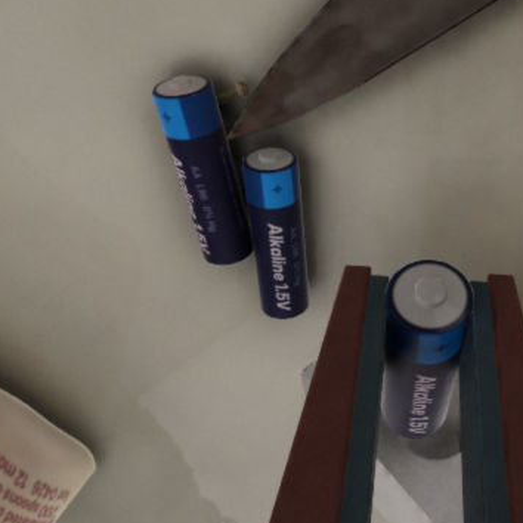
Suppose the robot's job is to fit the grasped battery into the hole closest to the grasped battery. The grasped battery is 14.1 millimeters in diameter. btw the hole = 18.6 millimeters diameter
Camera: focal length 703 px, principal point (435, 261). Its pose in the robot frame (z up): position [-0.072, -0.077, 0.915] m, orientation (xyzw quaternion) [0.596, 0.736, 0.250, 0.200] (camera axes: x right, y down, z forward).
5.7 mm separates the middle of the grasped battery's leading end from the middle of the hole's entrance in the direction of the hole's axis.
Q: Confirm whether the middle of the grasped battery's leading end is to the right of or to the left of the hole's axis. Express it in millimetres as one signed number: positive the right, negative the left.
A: -5

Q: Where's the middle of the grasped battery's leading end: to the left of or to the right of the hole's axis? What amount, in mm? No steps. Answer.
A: Left, 5 mm

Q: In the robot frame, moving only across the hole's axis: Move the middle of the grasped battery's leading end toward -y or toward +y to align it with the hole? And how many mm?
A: +y, 5 mm

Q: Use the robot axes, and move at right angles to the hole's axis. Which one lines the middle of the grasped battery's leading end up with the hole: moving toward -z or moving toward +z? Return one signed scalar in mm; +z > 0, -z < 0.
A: 0

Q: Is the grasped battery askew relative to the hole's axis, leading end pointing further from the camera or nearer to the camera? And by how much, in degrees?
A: Nearer, 4°

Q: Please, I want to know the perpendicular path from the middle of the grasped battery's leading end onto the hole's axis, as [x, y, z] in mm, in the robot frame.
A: [-0.5, 5.2, 0.2]

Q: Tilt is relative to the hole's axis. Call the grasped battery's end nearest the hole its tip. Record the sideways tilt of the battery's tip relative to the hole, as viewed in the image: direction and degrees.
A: Right, 2°

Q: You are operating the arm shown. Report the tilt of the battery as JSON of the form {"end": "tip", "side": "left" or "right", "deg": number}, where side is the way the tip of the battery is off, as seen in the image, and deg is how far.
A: {"end": "tip", "side": "right", "deg": 2}

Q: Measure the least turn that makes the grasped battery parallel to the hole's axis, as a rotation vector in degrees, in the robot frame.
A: [-1, 4, -1]
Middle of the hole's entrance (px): (435, 417)
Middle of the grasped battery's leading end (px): (414, 407)
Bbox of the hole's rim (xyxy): [393, 377, 477, 460]
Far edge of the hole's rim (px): (446, 379)
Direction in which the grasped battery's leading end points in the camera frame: [-0.08, 0.54, 0.84]
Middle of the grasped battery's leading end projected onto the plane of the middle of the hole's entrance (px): (412, 415)
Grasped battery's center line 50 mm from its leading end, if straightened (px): (436, 313)
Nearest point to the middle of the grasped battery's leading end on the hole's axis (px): (438, 410)
